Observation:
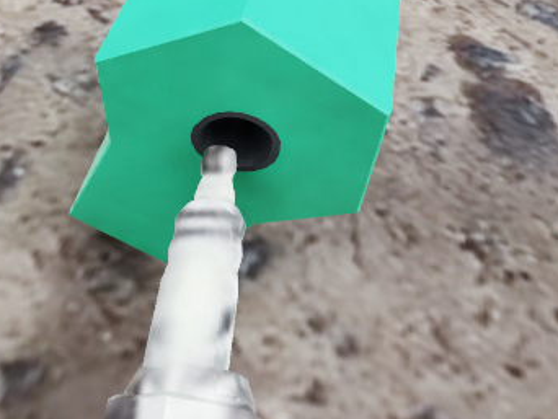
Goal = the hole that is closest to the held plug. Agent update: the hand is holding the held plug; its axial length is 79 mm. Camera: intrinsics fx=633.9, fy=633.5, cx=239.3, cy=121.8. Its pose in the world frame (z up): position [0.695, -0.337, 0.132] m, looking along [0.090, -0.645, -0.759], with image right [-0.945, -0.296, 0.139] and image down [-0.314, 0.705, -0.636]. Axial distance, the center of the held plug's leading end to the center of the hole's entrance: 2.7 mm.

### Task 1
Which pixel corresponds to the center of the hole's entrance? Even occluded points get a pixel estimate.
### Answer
(235, 142)
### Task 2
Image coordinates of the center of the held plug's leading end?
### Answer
(220, 153)
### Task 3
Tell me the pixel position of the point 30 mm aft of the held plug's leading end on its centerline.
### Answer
(191, 338)
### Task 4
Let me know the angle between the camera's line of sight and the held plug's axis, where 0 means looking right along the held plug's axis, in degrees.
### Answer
60 degrees
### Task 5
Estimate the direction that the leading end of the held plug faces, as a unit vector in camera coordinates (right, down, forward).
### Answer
[0.12, -0.83, 0.55]
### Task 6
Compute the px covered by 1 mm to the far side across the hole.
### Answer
3.7
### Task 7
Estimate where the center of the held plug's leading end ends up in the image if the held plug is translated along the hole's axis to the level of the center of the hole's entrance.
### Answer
(224, 141)
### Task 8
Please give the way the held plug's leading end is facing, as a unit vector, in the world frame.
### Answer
[0.20, -0.97, 0.13]
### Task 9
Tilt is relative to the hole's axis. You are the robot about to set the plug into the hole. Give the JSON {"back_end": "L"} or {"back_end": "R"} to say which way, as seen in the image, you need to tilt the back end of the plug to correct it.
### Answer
{"back_end": "L"}
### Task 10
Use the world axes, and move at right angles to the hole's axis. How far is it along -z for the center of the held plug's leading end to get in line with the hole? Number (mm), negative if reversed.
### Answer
-0.3
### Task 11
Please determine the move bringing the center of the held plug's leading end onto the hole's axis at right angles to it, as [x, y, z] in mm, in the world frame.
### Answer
[-1.9, -0.2, 0.3]
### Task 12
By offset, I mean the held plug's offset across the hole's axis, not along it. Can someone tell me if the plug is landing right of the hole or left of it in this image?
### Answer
It's landing left of it.
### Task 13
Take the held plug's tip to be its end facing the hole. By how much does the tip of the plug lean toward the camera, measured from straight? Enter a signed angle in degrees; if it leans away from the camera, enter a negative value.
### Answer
7°
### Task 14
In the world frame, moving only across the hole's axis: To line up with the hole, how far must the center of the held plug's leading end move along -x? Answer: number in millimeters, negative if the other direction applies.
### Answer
1.9
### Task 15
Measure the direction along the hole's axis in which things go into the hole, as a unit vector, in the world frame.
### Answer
[0.09, -1.00, 0.00]
